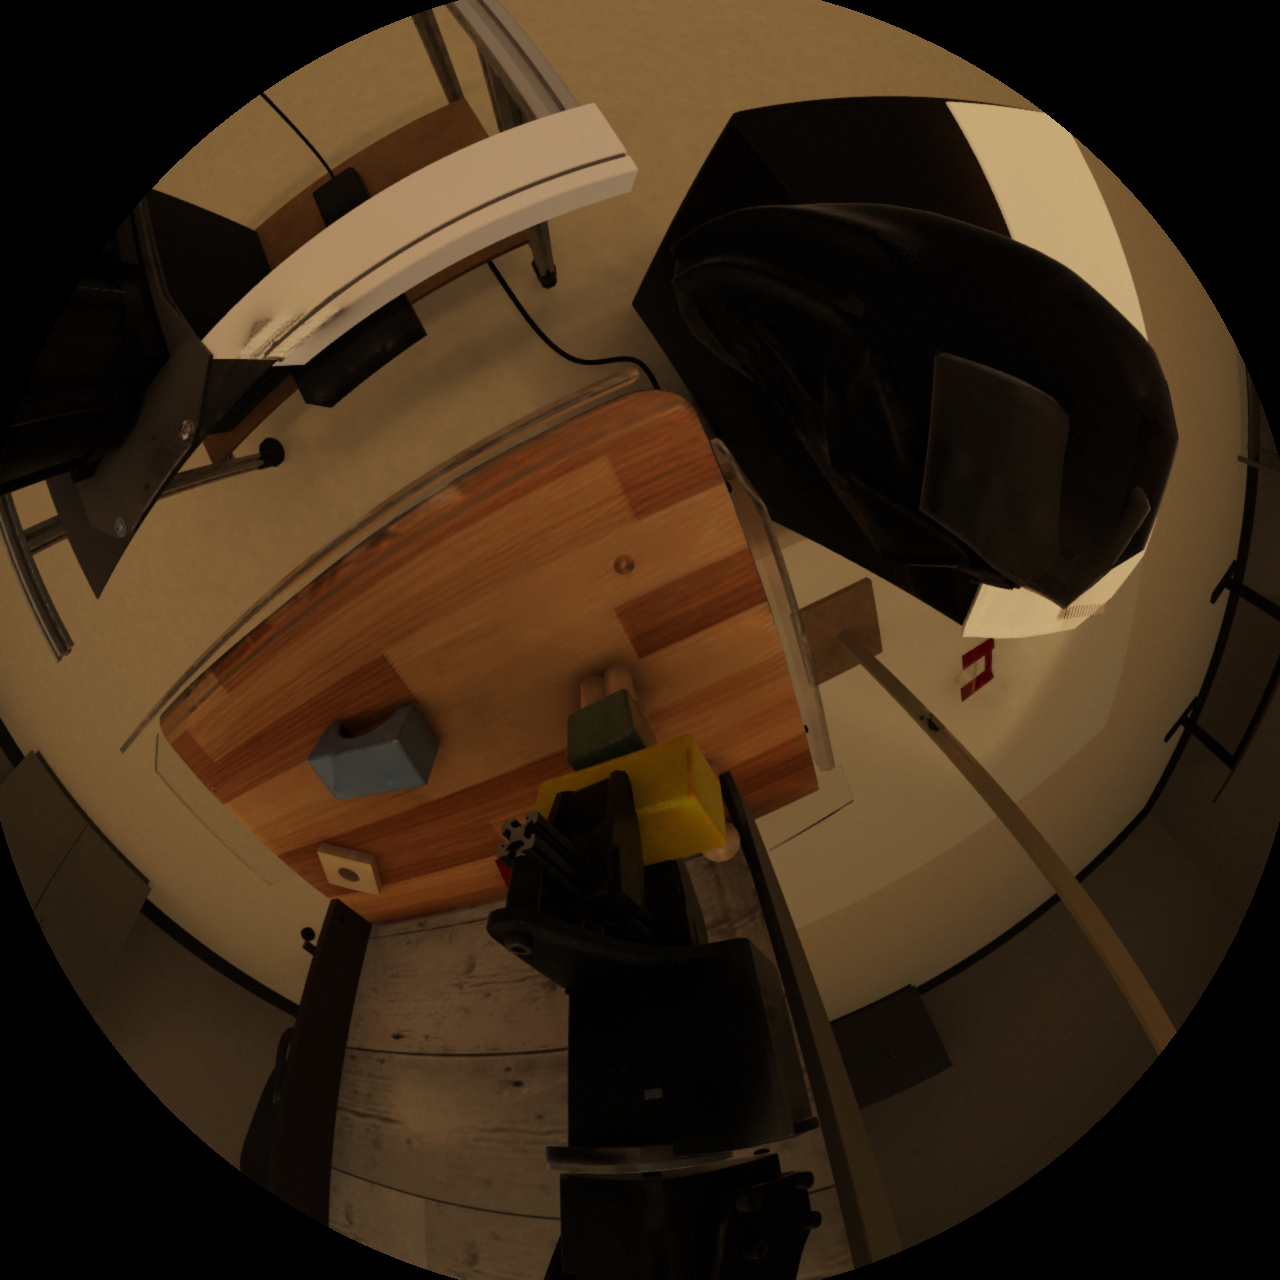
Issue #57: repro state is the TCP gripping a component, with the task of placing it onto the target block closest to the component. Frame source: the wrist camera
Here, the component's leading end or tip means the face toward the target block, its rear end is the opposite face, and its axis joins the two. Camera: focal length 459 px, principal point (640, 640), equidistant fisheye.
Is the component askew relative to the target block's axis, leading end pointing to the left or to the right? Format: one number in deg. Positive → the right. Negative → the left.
10
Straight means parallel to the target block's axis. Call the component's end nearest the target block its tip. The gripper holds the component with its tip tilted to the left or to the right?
The tip is tilted to the right.
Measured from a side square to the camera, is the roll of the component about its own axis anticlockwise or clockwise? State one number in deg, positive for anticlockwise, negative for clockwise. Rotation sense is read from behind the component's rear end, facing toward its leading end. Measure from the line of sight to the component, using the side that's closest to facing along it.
31
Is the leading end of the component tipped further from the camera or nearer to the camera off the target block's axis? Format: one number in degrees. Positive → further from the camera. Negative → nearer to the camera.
-2
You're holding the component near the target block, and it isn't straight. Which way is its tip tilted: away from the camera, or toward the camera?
toward
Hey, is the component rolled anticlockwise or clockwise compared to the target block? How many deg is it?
2 deg anticlockwise
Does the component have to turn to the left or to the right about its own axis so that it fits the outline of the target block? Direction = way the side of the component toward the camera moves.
right
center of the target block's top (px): (617, 771)
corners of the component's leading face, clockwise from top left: (540, 780), (689, 730), (721, 782), (580, 824)
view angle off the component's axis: 48 deg
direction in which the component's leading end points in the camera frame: [0.04, -0.49, 0.87]
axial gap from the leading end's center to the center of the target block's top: 8 mm
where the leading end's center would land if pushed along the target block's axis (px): (627, 769)
